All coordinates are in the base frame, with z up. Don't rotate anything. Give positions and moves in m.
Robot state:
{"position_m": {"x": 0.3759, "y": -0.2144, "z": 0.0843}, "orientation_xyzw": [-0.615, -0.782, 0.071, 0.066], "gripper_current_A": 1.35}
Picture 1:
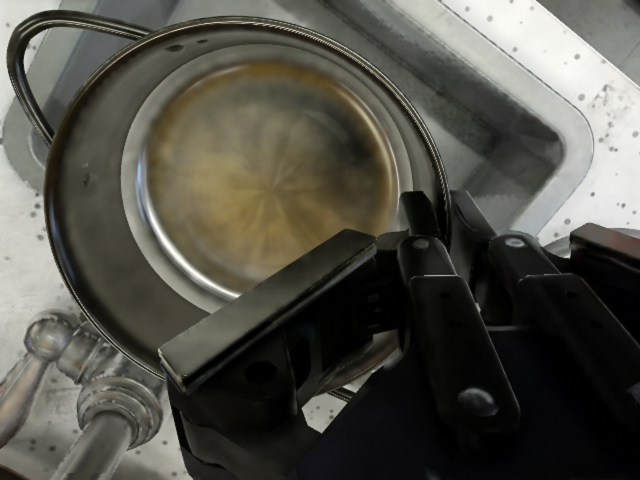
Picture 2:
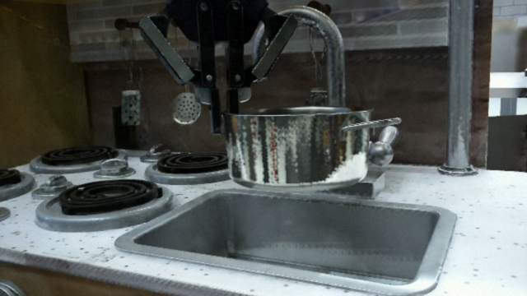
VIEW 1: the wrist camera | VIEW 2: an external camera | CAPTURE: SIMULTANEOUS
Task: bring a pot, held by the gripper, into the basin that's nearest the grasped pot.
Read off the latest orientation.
[-0.615, -0.782, 0.071, 0.066]

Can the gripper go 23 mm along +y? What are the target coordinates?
{"x": 0.3759, "y": -0.1914, "z": 0.0843}
